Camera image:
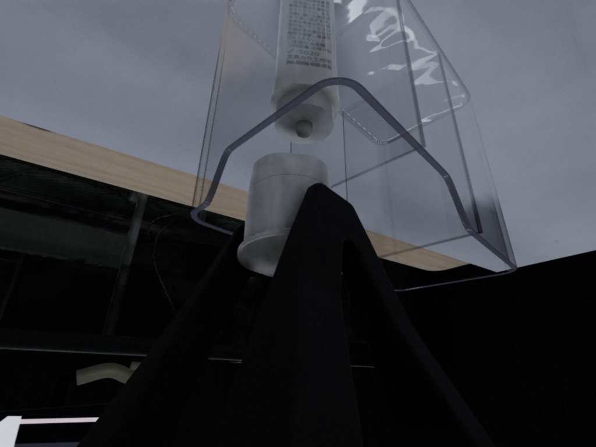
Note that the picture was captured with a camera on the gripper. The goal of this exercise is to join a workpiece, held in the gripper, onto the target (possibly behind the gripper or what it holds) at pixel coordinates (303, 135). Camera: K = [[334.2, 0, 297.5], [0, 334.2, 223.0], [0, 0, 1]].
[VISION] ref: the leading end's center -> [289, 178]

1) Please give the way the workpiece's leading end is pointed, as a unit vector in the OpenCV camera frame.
[-0.02, -0.86, 0.51]
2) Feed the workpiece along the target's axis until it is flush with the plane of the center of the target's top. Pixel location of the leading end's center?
[290, 135]
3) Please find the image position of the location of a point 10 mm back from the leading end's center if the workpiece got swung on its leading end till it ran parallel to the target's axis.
[288, 208]
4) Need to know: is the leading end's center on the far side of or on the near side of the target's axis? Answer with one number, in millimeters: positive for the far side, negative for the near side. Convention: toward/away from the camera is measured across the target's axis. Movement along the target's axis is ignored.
0.4
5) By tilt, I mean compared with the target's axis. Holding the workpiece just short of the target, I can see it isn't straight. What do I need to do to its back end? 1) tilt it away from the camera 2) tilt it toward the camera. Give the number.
1
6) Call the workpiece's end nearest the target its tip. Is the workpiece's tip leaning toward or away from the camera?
It's leaning away from the camera.
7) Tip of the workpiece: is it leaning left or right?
Left.
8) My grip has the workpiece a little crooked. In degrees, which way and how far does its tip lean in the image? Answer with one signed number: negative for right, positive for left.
2°
